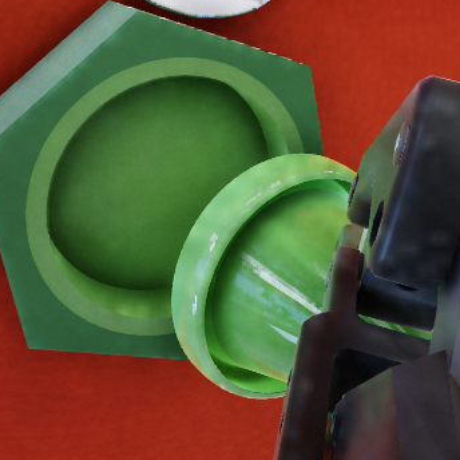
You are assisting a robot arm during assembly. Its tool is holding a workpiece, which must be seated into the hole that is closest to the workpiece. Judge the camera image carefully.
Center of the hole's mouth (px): (178, 199)
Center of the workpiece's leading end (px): (279, 267)
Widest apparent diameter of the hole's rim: 260 px
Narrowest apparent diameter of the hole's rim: 227 px
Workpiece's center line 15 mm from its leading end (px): (309, 290)
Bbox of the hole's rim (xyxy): [46, 75, 291, 318]
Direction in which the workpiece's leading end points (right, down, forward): [-0.57, -0.18, 0.80]
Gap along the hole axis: 10.6 mm
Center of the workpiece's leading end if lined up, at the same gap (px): (189, 212)
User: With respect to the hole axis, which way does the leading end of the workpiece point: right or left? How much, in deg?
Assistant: 9° left
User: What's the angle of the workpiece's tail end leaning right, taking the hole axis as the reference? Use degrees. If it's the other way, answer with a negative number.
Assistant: 9
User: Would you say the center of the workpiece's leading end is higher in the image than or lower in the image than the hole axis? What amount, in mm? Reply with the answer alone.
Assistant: 21.9 mm lower
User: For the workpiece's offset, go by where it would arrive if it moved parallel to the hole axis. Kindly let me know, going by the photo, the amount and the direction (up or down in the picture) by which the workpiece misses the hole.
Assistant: Down, 21.9 mm
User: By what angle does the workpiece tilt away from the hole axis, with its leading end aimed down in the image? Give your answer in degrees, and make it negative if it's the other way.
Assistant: -2
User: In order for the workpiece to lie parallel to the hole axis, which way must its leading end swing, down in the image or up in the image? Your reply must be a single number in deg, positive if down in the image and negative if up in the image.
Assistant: 2
